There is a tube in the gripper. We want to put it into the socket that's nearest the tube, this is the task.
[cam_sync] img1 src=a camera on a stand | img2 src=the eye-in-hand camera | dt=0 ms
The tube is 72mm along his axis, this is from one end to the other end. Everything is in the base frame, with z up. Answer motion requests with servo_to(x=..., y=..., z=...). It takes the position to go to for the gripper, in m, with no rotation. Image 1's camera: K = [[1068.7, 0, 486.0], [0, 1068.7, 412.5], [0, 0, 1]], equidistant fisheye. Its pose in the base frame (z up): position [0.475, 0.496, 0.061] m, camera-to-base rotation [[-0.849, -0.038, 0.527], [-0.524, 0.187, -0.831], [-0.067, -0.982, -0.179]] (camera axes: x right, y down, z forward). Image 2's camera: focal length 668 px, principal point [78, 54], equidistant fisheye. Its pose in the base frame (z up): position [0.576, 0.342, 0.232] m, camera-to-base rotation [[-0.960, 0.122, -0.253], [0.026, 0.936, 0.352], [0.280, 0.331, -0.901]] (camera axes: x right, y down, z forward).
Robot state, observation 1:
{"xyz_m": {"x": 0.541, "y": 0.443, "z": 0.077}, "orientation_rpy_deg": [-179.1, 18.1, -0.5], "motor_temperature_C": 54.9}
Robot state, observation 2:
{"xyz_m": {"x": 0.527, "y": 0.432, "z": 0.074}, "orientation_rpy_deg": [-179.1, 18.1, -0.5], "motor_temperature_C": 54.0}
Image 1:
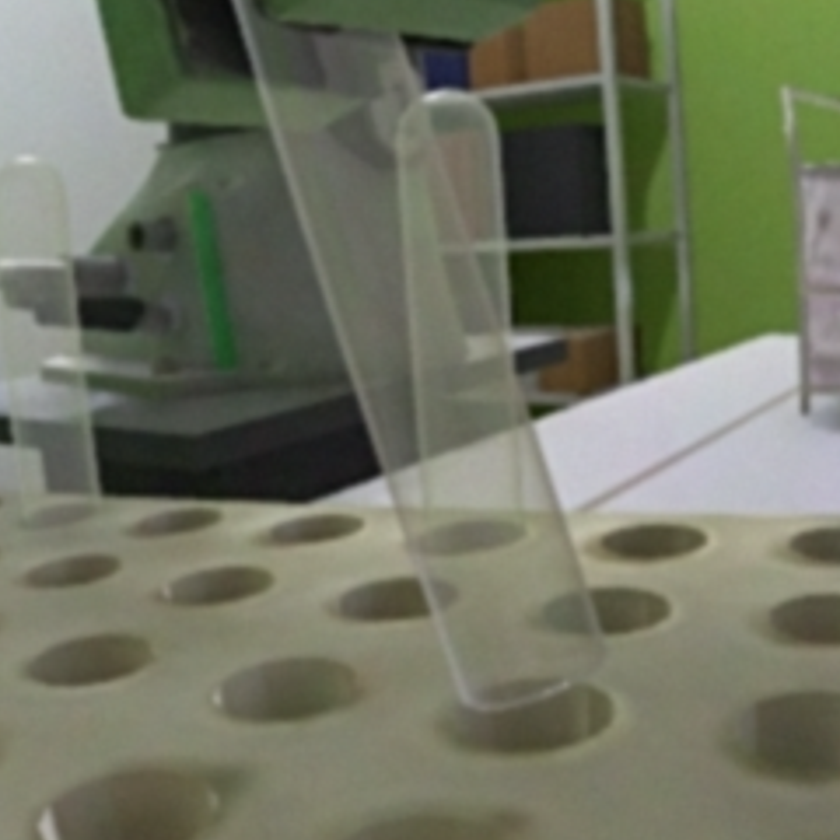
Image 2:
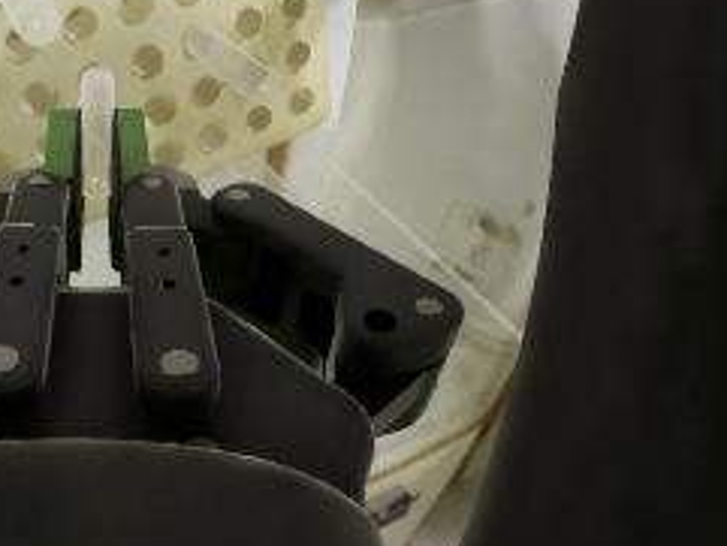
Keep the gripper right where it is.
servo_to(x=0.527, y=0.432, z=0.074)

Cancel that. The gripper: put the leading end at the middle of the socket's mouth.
servo_to(x=0.527, y=0.432, z=0.071)

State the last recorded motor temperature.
54.0 C

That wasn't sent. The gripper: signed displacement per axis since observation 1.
{"x": -0.014, "y": -0.011, "z": -0.003}
